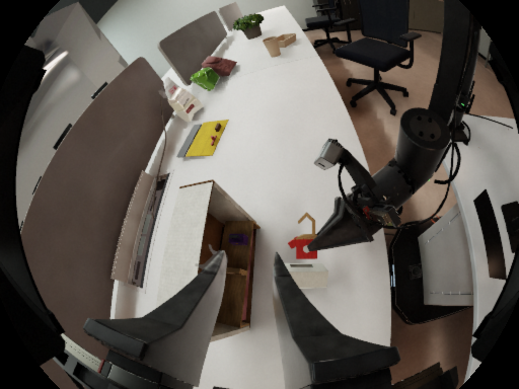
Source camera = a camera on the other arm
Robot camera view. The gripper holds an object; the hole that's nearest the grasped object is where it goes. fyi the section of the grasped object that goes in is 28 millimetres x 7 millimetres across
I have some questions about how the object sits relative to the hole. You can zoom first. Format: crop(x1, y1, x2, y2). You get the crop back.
crop(250, 200, 360, 310)
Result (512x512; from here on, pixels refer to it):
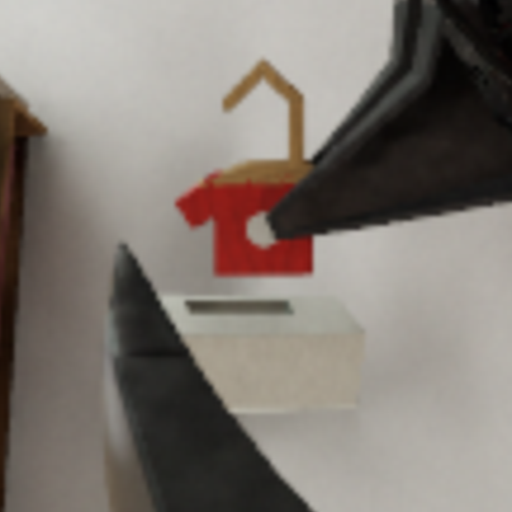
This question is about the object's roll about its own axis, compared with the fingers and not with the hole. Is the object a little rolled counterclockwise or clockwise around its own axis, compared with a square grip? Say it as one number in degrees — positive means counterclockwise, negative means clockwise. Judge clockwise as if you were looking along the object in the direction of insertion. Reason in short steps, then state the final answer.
Across its leading end, its midline runs from [214, 272] to [311, 271]
Square in the fingers, that would run from [214, 273] to [311, 271]
So it's rolled about 1° clockwise
=> -1
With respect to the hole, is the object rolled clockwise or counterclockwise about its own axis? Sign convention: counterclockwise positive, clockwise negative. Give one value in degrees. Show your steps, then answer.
Across its leading end, its midline runs from [214, 272] to [311, 271]
Matched to the hole, that would run from [215, 275] to [310, 268]
So it's rolled about 12° clockwise
=> -12
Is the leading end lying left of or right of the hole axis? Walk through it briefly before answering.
Leading end at [263, 272], hole at [239, 307]
Gap along the axis ≈ 13.8 mm
Pushed straight in, it lands at [258, 316]
Its miss has a component of 20.2 px right
Scale that way ≈ 3.39 px/mm
Offset = 20.2 / 3.39 = 6.0 mm
=> right
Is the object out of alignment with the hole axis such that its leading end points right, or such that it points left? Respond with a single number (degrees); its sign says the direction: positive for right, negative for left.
5
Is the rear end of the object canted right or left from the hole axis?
left
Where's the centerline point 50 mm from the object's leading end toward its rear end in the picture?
[263, 102]
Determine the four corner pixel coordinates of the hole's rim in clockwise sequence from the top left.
[184, 300], [287, 300], [294, 313], [188, 313]
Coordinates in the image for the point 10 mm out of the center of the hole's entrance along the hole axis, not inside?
[242, 276]
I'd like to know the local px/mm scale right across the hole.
3.3
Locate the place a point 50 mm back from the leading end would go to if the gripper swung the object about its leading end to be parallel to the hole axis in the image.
[277, 102]
